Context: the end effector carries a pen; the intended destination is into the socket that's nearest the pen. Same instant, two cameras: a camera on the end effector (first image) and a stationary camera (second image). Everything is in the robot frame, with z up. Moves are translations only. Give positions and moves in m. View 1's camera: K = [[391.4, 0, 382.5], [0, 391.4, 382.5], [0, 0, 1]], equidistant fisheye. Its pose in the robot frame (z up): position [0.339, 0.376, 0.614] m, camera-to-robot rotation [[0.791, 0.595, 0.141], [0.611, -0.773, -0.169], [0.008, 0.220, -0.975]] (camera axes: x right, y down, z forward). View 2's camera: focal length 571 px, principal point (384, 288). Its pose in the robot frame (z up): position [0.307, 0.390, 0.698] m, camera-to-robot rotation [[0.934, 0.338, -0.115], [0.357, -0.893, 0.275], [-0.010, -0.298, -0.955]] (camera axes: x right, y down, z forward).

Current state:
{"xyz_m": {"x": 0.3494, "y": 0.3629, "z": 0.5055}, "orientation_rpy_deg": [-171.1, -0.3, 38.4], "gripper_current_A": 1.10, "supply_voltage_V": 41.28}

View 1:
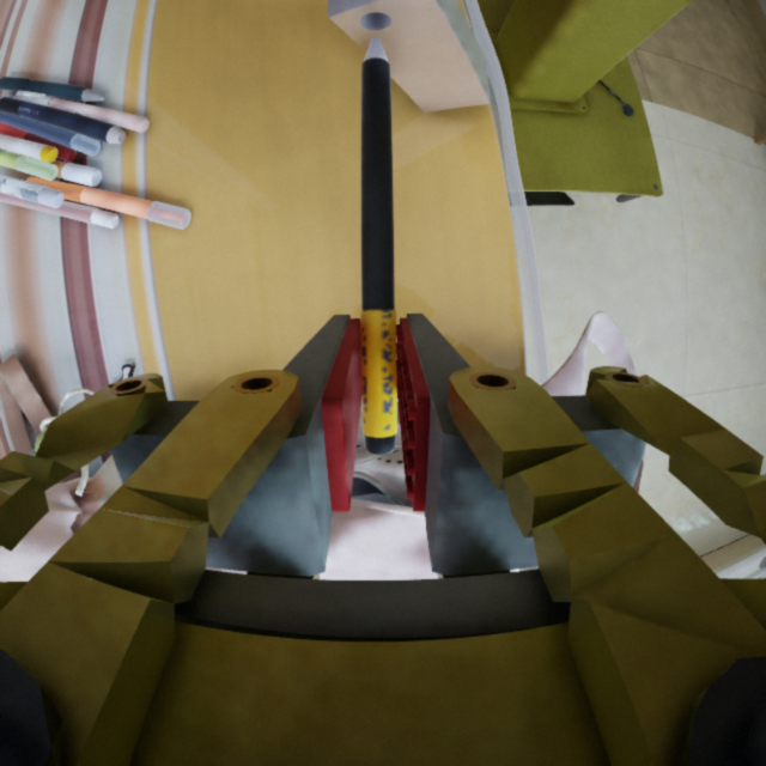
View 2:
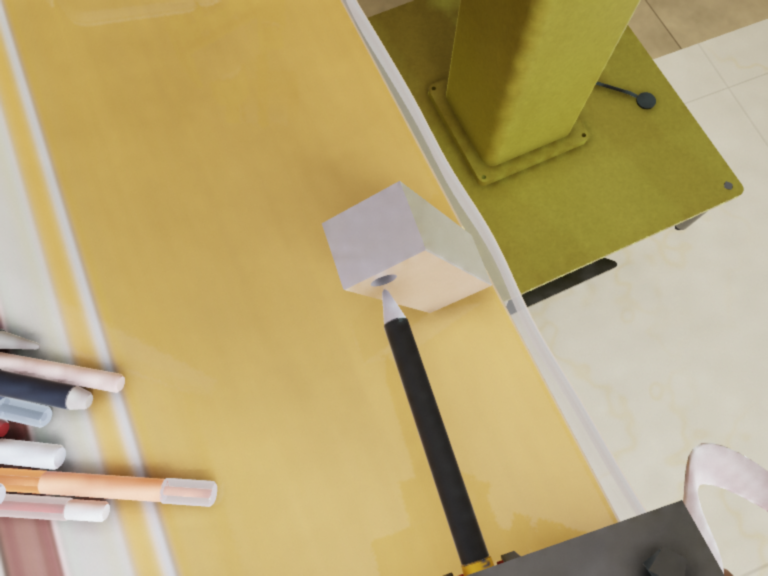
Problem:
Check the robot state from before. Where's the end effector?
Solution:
{"x": 0.3494, "y": 0.3629, "z": 0.5055}
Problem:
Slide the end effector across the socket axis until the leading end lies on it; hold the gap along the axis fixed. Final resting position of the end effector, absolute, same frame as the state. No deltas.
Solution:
{"x": 0.3495, "y": 0.3630, "z": 0.5138}
